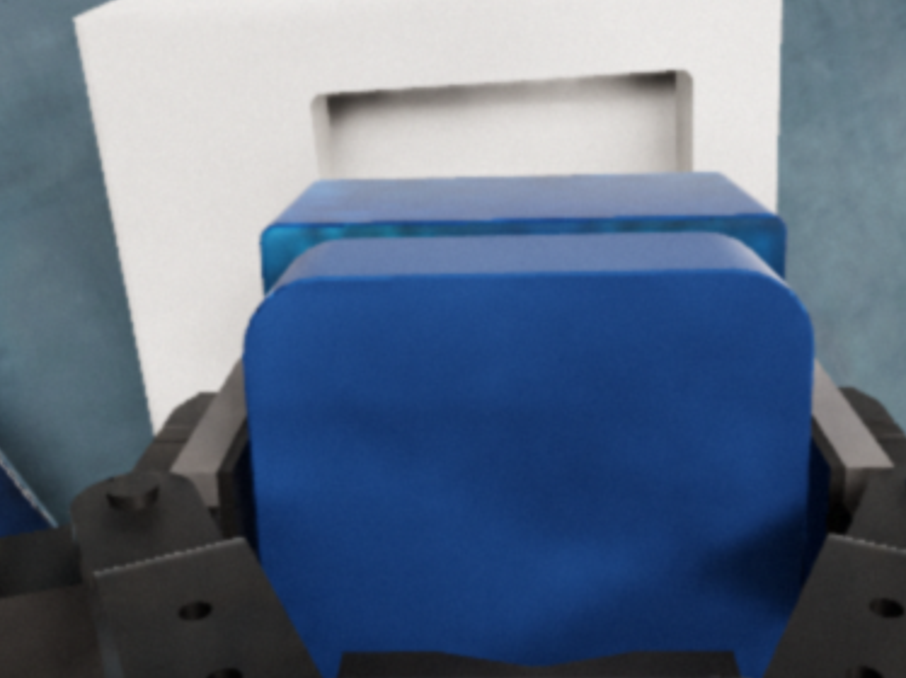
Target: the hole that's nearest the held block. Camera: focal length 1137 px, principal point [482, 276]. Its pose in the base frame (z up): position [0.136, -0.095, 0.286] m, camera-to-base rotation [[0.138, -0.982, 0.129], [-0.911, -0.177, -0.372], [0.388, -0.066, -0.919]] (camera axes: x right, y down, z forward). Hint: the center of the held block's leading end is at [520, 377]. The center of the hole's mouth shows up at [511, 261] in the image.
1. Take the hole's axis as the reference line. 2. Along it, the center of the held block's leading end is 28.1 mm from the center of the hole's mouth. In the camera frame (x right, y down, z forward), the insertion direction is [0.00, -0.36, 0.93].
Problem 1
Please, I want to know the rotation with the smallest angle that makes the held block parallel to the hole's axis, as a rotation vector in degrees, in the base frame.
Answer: [2, -7, 3]
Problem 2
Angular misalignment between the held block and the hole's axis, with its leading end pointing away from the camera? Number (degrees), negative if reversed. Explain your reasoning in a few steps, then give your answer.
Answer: Leading end at [520, 377]
50 mm back along its center line: [528, 523]
If it were straight, that would be at [533, 574]
The difference has a component of 49.4 px towards the camera
At about 7.58 px/mm, that's 49.4 / 7.58 = 6.5 mm
Its tail end leans asin(6.5 / 50) = 7° that way, so its leading end points away from the camera
=> 7
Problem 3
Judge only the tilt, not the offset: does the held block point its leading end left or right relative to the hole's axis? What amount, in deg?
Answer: 0°
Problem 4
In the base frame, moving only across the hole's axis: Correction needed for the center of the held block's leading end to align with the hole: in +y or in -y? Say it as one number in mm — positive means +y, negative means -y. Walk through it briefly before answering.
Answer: Move right ≈ -0.3 mm, along [0.20, -0.89, 0.42]
Move away from the camera ≈ -8.6 mm, along [-0.86, -0.36, -0.36]
y: -0.3 × -0.89 + -8.6 × -0.36 = 3.4 mm
=> 3.4
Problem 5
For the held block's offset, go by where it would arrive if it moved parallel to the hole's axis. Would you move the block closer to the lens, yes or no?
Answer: Yes
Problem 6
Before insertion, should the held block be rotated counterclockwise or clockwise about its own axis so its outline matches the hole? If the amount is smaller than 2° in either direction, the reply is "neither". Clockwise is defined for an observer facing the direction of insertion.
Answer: Counterclockwise
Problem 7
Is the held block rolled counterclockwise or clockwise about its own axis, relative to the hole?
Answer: Clockwise
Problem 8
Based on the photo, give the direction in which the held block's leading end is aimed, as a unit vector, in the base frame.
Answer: [0.36, -0.33, -0.87]
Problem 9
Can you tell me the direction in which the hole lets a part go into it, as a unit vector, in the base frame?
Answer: [0.47, -0.29, -0.83]
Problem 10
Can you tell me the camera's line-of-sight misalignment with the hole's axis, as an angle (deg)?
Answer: 20°
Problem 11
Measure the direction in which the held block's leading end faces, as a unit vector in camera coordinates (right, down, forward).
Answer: [0.02, -0.23, 0.97]
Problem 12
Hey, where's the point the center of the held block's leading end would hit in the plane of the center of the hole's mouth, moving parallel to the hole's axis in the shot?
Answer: [515, 307]
